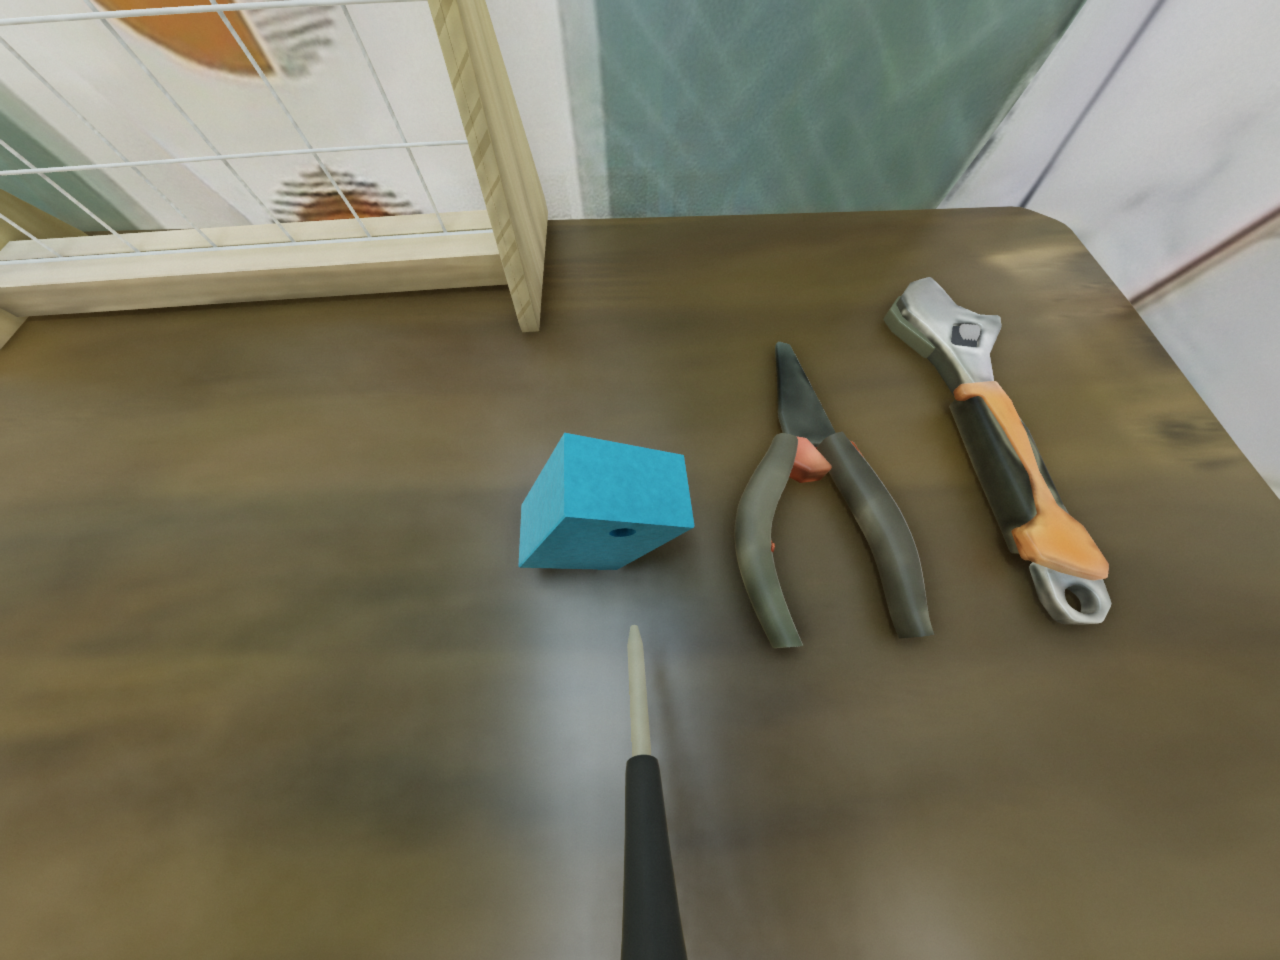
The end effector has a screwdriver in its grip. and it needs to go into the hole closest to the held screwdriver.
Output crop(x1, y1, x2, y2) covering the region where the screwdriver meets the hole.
crop(520, 510, 810, 800)
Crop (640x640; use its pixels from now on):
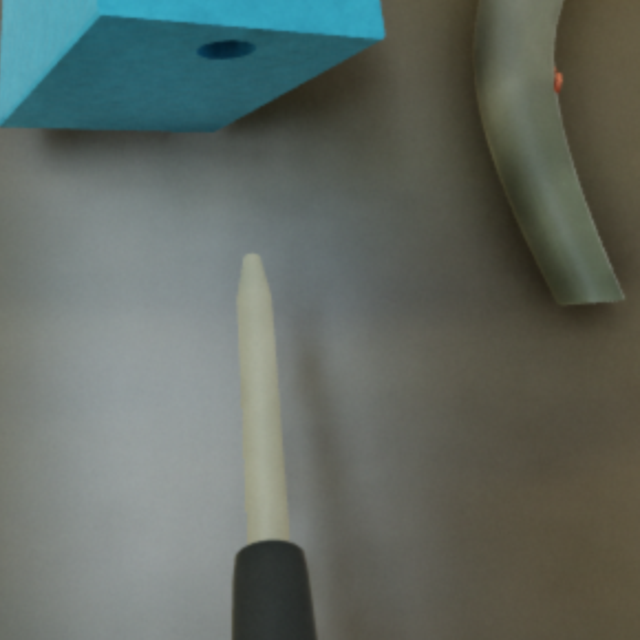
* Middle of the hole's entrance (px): (226, 50)
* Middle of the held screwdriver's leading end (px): (251, 257)
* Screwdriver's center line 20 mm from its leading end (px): (260, 409)
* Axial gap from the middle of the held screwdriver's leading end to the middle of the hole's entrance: 29.4 mm
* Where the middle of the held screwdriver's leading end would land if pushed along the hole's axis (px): (237, 56)
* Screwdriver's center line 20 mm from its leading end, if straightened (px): (263, 420)

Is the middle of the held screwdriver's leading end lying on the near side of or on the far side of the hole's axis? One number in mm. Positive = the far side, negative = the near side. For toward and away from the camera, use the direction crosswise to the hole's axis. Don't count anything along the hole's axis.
+3.8

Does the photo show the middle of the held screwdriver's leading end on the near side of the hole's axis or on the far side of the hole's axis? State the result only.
Far side

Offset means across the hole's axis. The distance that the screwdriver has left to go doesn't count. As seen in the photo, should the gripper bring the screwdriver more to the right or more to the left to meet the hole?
It should bring it more to the left.

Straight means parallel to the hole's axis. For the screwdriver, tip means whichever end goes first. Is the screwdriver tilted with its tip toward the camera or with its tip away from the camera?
It's tilted 26° with its tip away from the camera.
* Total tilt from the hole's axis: 26°
